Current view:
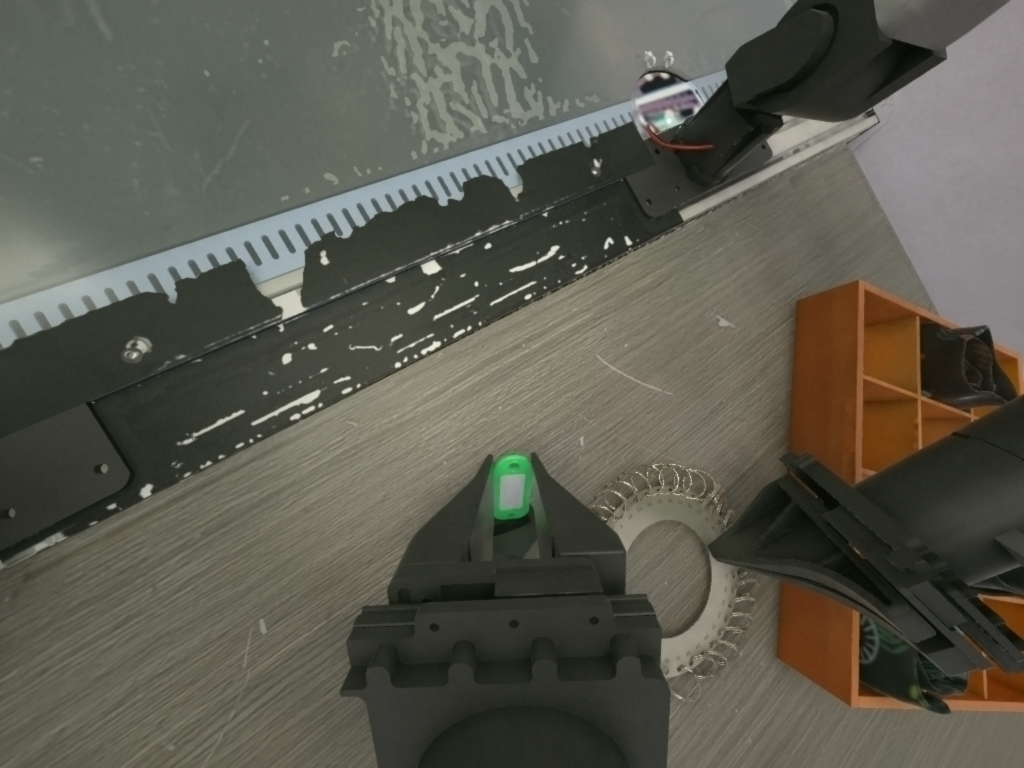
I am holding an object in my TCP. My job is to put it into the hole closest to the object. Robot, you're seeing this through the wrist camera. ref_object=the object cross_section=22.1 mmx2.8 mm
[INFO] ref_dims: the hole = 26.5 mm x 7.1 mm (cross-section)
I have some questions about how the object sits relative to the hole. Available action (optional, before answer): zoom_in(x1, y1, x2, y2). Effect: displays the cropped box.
zoom_in(450, 420, 580, 550)
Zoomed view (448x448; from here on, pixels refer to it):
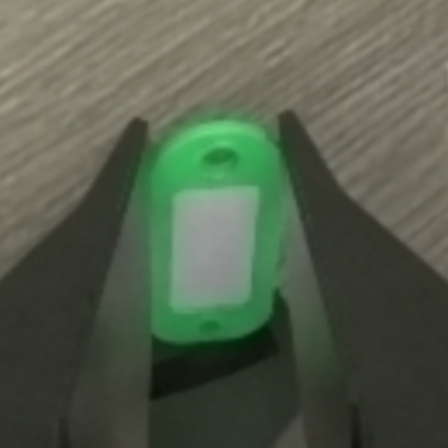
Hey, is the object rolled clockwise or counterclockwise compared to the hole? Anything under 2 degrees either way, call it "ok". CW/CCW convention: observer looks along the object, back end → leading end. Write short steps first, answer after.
Across its leading end, its midline runs from [161, 341] to [252, 332]
Matched to the hole, that would run from [163, 349] to [250, 324]
So it's rolled about 12° clockwise
Final answer: clockwise
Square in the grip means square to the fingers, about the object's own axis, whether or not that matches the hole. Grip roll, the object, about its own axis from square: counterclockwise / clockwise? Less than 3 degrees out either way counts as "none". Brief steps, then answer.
Across its leading end, its midline runs from [161, 341] to [252, 332]
Square in the fingers, that would run from [161, 336] to [253, 337]
So it's rolled about 7° counterclockwise
Final answer: counterclockwise
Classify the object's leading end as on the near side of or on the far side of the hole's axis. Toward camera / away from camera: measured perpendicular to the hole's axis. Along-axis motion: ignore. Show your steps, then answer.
Leading end at [207, 336], hole at [205, 364]
Gap along the axis ≈ 3.5 mm
Pushed straight in, it lands at [208, 349]
Its miss has a component of 14.2 px to the far side
Scale that way ≈ 4.98 px/mm
Offset = 14.2 / 4.98 = 2.9 mm
Final answer: far side
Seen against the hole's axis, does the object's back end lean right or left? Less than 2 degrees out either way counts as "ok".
right
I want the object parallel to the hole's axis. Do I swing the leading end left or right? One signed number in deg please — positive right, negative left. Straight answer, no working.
5
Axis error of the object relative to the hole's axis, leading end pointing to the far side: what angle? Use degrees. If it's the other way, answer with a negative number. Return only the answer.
0
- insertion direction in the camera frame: [0.05, 0.86, 0.50]
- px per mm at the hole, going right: 5.7
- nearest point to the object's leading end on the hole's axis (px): [204, 351]
